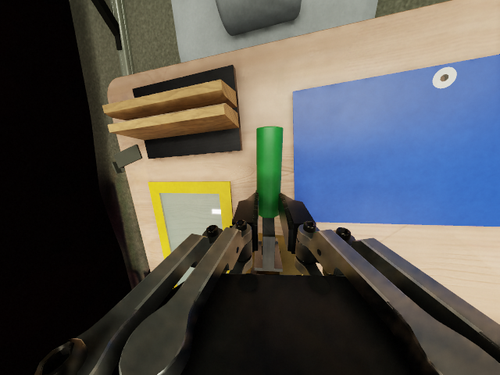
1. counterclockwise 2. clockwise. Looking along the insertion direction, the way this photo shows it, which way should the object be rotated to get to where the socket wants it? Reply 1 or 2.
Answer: 2
